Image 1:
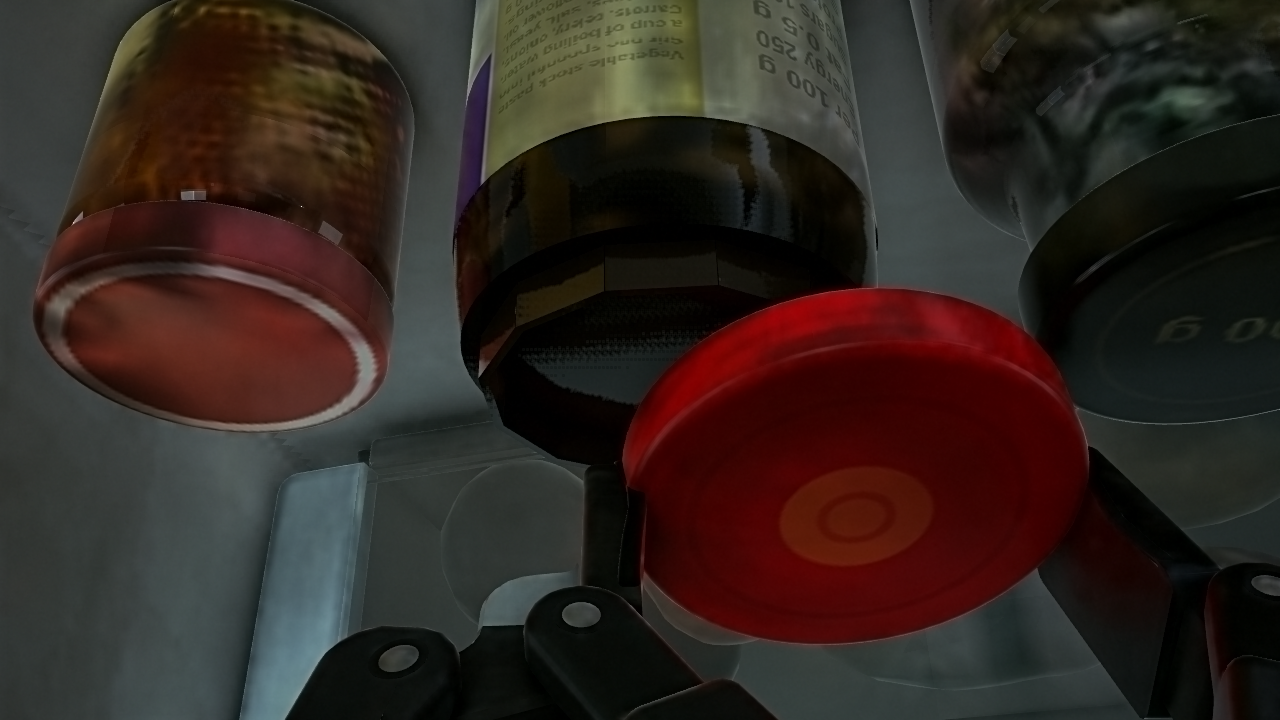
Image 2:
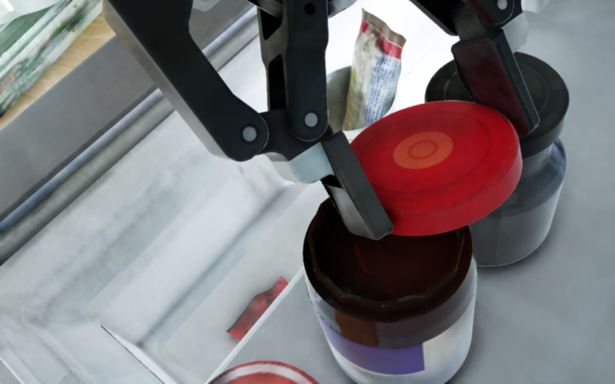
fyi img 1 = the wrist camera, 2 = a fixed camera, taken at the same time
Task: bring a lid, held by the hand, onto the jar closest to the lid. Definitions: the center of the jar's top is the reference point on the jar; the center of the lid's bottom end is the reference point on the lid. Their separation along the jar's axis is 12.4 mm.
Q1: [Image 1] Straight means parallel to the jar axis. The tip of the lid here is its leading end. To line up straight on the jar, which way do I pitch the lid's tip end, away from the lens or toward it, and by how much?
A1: Toward the lens, 16°
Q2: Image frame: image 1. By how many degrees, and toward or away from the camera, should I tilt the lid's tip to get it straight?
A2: 16 degrees, toward the camera.
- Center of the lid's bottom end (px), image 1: (842, 459)
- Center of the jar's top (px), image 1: (668, 395)
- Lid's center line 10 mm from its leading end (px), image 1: (854, 512)
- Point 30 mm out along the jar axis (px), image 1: (676, 583)
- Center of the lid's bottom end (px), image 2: (428, 173)
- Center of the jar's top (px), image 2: (383, 234)
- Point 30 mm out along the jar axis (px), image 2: (376, 184)
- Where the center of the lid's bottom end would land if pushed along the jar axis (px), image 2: (429, 193)
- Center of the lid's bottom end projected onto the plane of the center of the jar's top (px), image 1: (833, 385)
